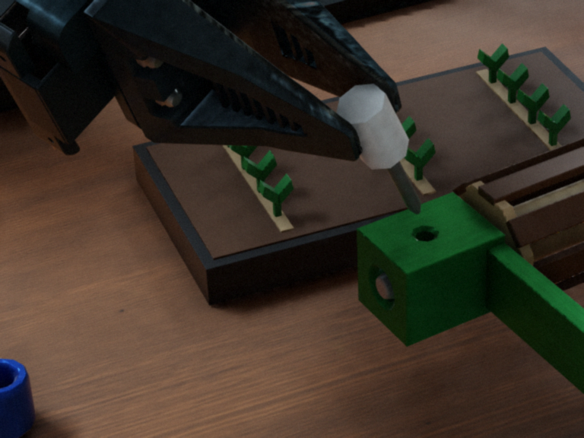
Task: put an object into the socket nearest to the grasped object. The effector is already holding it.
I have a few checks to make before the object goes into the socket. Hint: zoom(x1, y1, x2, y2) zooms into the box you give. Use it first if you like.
zoom(350, 100, 510, 260)
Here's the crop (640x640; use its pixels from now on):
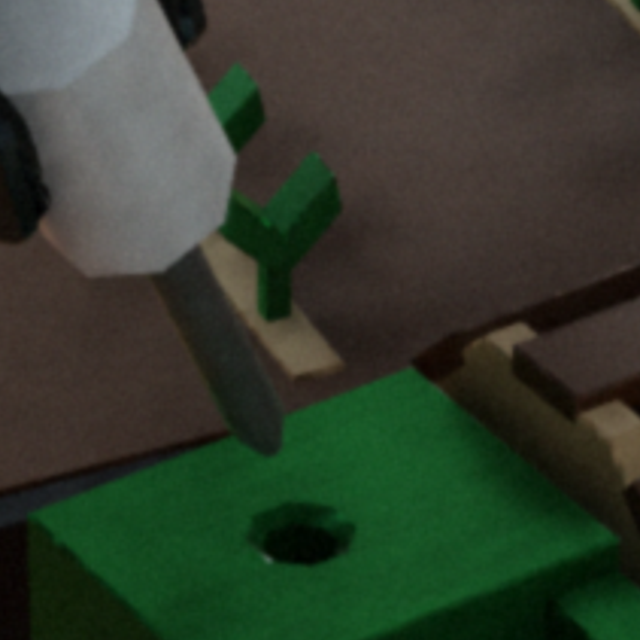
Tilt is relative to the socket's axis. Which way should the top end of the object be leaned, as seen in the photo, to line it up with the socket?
Right
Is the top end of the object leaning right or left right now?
Left
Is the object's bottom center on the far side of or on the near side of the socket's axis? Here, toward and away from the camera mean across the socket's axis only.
Far side
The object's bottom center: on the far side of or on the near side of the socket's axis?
Far side
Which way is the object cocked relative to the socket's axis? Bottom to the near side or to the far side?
Far side
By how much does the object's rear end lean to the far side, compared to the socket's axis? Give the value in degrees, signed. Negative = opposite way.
-18.6
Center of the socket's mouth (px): (300, 533)
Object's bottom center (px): (272, 449)
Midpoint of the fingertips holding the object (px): (86, 69)
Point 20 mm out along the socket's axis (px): (300, 315)
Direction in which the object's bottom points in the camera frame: [0.35, 0.56, 0.75]
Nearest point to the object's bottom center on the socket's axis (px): (300, 462)
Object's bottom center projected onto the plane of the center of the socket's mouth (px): (272, 519)
